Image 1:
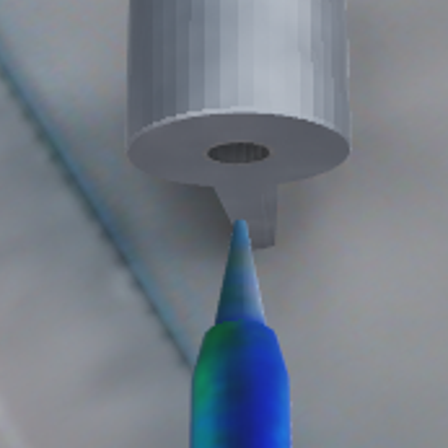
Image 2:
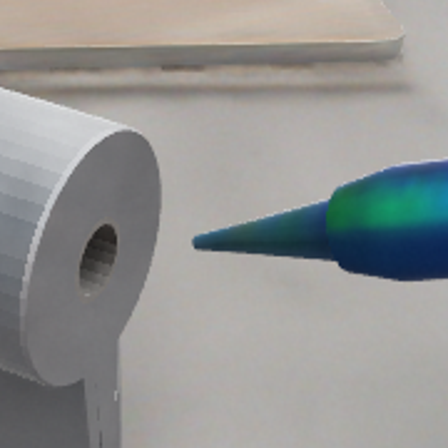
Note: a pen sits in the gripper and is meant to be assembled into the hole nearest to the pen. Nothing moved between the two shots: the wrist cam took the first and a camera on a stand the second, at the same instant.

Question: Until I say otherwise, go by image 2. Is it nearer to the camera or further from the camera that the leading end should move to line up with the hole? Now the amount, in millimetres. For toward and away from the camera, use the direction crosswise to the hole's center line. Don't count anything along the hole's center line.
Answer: Further, 4 mm
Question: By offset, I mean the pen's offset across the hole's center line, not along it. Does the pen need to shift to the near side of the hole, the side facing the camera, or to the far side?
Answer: far
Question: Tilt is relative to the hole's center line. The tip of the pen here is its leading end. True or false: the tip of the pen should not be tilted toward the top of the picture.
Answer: False
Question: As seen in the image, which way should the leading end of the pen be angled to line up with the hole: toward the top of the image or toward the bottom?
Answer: top
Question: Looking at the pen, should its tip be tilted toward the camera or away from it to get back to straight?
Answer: toward
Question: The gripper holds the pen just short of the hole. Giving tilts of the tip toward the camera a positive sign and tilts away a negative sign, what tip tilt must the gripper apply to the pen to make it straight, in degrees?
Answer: +16°
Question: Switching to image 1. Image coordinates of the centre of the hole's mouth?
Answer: [238, 153]
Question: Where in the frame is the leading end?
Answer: [240, 222]
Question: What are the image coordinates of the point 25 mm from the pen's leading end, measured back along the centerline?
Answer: [240, 387]
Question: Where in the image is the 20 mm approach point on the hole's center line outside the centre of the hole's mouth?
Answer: [240, 291]
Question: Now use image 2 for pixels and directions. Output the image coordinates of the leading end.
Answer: [196, 242]
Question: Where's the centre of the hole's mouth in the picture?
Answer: [98, 260]
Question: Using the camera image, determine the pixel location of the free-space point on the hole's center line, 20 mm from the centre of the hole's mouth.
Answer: [258, 313]
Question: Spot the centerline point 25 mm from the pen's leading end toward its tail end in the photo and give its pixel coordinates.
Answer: [406, 223]
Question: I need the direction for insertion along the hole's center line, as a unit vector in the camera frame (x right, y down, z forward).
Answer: [-0.91, -0.32, 0.28]
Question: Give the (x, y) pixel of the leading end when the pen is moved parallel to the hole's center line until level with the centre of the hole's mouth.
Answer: [97, 210]
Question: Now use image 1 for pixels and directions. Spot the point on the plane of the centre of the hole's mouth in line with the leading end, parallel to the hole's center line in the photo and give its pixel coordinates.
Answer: [239, 136]
